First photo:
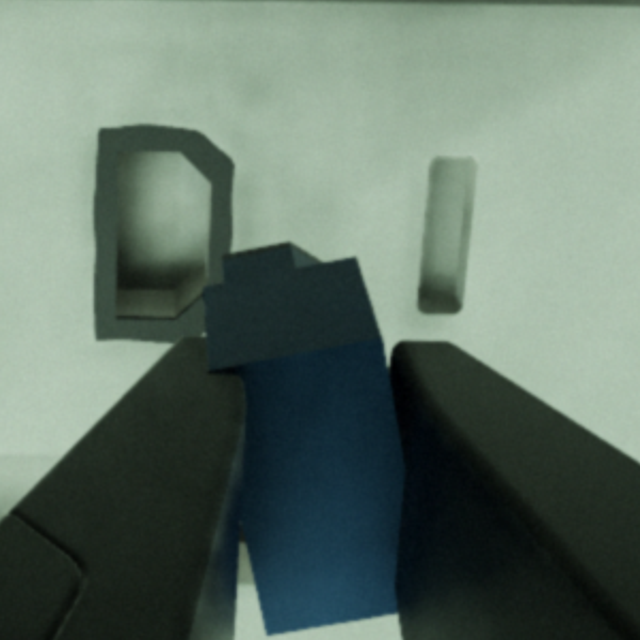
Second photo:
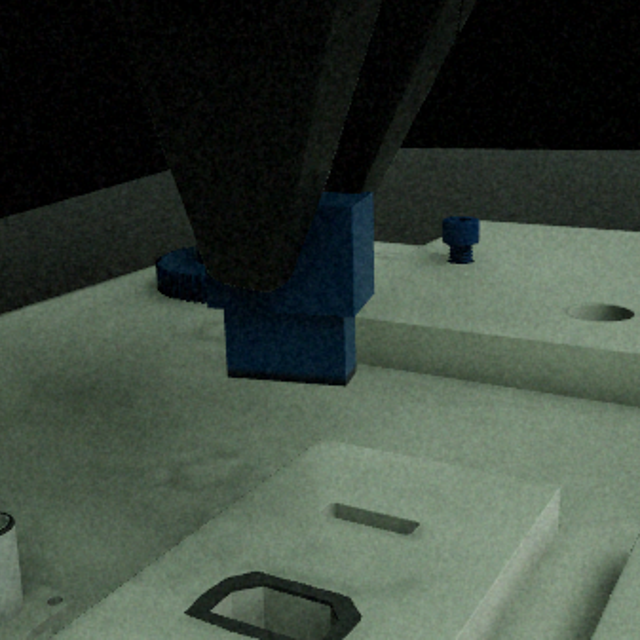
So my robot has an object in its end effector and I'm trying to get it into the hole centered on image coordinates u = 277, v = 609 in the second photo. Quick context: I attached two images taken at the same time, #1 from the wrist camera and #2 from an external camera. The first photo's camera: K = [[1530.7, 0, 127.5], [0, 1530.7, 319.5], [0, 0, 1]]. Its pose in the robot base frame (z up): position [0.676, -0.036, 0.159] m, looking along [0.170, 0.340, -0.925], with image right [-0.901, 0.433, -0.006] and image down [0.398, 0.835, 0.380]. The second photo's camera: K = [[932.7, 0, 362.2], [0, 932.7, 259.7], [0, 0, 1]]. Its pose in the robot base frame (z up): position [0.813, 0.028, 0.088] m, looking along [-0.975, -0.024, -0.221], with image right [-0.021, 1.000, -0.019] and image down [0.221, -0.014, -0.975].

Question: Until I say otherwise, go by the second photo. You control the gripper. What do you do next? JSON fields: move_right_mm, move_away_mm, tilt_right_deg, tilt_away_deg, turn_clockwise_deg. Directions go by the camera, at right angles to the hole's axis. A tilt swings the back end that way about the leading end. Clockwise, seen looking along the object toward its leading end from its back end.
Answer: {"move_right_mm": -3.8, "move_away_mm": -9.8, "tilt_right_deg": 0, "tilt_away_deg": 1, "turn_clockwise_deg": 0}
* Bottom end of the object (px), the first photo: [293, 341]
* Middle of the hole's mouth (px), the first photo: [163, 237]
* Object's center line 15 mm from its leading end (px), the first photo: [309, 423]
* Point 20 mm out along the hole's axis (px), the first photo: [166, 311]
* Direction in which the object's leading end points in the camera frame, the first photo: [0.03, -0.39, 0.92]
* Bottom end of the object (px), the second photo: [295, 370]
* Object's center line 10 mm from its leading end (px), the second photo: [293, 304]
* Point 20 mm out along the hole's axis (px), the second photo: [272, 477]
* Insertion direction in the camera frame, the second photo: [0.02, 0.98, 0.22]
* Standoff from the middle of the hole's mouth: 31.7 mm
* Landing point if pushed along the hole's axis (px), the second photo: [302, 569]
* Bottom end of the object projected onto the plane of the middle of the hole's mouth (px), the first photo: [264, 219]
